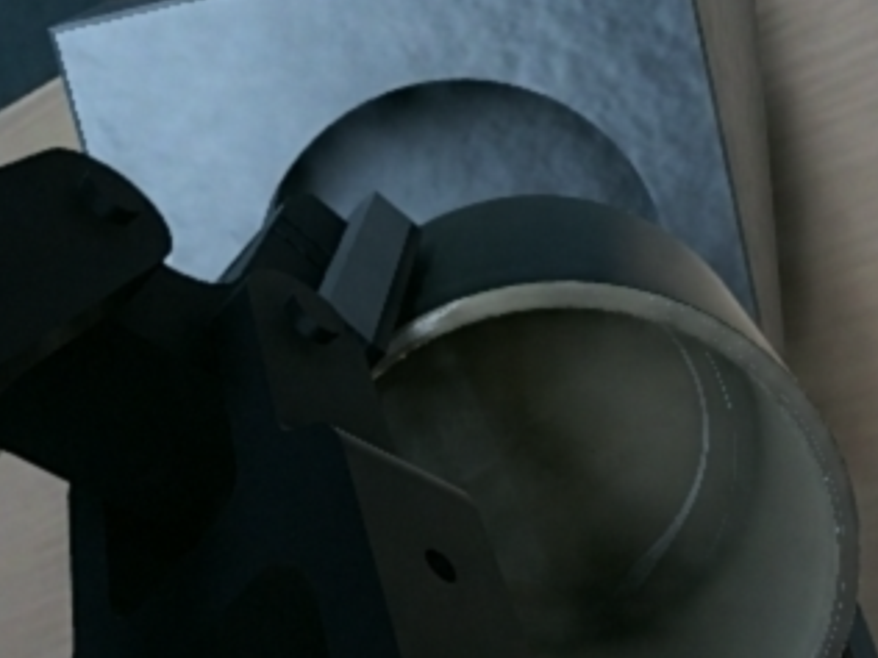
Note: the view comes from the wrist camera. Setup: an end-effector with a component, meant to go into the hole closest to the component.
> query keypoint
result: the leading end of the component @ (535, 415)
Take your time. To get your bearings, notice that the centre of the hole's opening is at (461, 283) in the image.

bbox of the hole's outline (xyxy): [255, 79, 667, 477]
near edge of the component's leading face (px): (509, 193)
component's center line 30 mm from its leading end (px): (555, 528)
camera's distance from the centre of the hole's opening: 20.5 cm
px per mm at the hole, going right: 7.1
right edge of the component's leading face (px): (764, 388)
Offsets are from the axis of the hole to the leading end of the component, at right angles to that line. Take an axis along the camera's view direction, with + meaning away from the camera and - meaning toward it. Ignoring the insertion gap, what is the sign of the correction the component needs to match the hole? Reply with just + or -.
-
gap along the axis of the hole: 30.3 mm
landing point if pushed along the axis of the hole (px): (520, 333)
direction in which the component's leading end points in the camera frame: [0.01, -0.17, 0.98]
